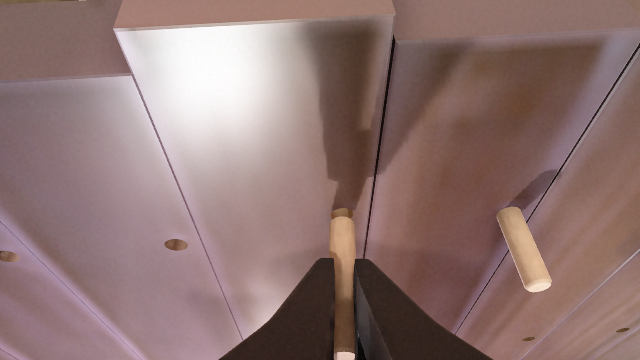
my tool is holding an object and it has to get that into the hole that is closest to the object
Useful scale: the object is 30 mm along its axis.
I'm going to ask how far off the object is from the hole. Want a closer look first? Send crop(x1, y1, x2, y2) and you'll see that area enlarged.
crop(240, 140, 460, 360)
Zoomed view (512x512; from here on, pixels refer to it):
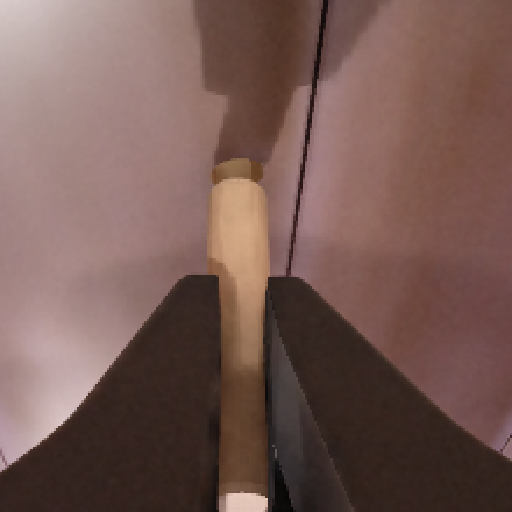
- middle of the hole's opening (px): [237, 174]
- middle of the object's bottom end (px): [237, 191]
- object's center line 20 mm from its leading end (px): [240, 384]
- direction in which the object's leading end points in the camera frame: [0.02, -0.75, 0.66]
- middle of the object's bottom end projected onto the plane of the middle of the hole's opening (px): [234, 171]
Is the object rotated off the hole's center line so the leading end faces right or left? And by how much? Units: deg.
6° right
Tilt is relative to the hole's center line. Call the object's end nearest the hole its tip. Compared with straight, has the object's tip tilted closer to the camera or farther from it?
Farther from the camera.
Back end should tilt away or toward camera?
away
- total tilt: 7°
